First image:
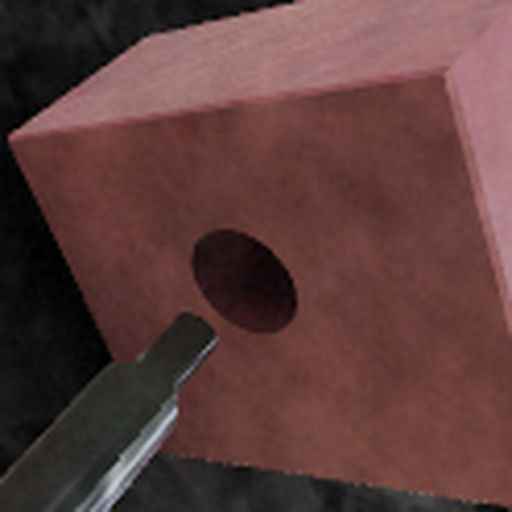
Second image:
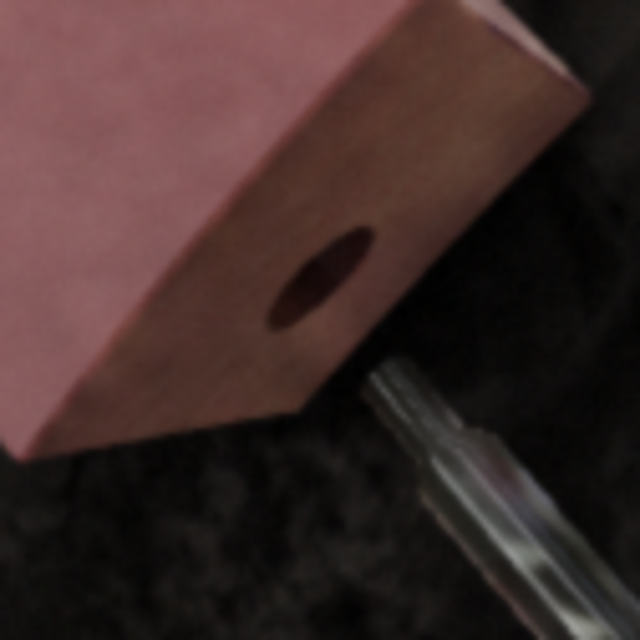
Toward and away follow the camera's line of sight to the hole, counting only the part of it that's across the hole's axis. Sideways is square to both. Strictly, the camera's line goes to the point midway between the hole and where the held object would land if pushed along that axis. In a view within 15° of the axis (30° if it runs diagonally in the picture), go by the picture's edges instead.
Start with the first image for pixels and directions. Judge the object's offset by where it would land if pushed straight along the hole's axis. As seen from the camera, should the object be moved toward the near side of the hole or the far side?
far
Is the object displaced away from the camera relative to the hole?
No
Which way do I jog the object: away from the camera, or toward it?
away
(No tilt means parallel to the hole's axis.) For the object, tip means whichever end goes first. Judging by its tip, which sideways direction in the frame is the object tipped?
Left
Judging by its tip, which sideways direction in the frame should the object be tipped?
Right
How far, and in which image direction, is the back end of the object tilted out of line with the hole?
2° to the right
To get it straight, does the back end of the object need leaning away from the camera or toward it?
Away from the camera
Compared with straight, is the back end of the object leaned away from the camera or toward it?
Toward the camera
